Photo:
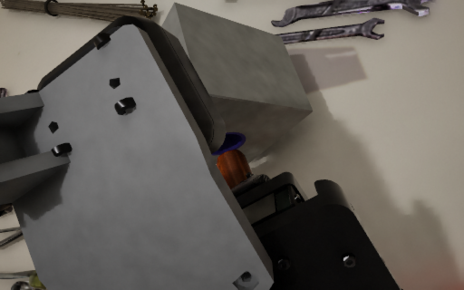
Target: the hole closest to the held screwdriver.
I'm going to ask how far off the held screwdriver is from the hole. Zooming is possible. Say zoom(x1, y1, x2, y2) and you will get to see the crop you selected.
zoom(190, 100, 290, 200)
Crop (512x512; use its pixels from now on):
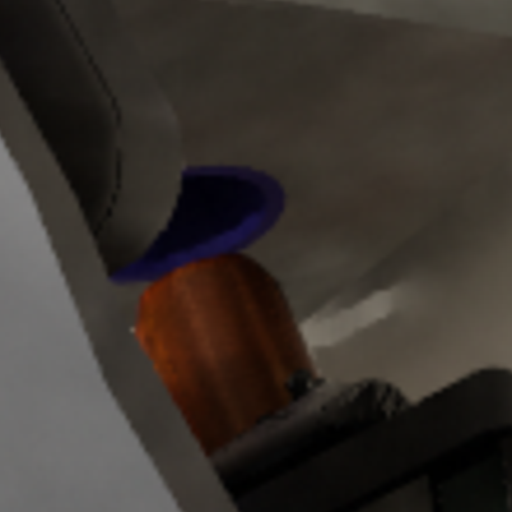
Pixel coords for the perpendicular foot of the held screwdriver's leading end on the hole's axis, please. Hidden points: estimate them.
(182, 275)
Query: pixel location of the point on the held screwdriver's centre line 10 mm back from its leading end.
(229, 362)
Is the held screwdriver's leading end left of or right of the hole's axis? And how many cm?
0.12 cm right
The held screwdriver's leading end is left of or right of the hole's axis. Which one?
right
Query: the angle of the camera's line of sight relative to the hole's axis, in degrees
64
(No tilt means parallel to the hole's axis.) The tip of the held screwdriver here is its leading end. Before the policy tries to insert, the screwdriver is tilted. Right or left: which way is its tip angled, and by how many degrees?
Left, 7 degrees
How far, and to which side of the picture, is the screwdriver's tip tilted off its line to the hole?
7° to the left
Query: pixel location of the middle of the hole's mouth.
(168, 227)
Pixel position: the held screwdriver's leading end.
(196, 286)
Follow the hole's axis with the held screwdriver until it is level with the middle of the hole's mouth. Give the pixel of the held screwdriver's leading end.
(183, 239)
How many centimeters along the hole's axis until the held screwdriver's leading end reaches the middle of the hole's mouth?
0.62 cm
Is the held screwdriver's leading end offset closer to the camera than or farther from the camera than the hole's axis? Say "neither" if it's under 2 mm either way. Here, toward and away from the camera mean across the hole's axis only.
farther
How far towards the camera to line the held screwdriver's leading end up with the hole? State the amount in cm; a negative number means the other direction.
0.42
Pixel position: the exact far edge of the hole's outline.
(180, 268)
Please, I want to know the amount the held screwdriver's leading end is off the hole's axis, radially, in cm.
0.44
